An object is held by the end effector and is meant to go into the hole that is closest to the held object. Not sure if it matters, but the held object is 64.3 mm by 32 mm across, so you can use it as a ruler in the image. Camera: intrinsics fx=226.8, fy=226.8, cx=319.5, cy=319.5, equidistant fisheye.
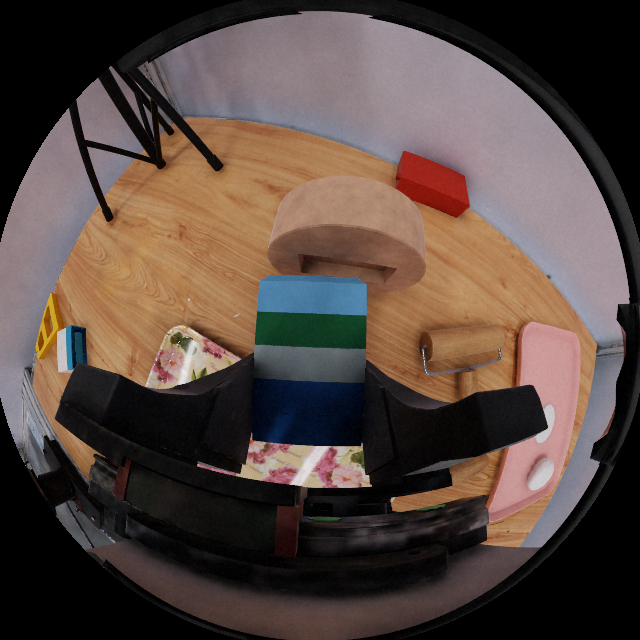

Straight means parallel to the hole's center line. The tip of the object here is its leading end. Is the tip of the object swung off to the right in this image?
No.

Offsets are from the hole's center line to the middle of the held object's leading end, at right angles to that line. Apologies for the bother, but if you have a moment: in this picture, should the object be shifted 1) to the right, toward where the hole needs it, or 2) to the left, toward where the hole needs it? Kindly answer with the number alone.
1

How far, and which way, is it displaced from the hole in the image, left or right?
20.5 mm left

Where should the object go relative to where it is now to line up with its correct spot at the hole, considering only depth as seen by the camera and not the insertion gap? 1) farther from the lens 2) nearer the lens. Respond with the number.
1

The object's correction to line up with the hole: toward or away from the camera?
Away

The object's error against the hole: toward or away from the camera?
Toward
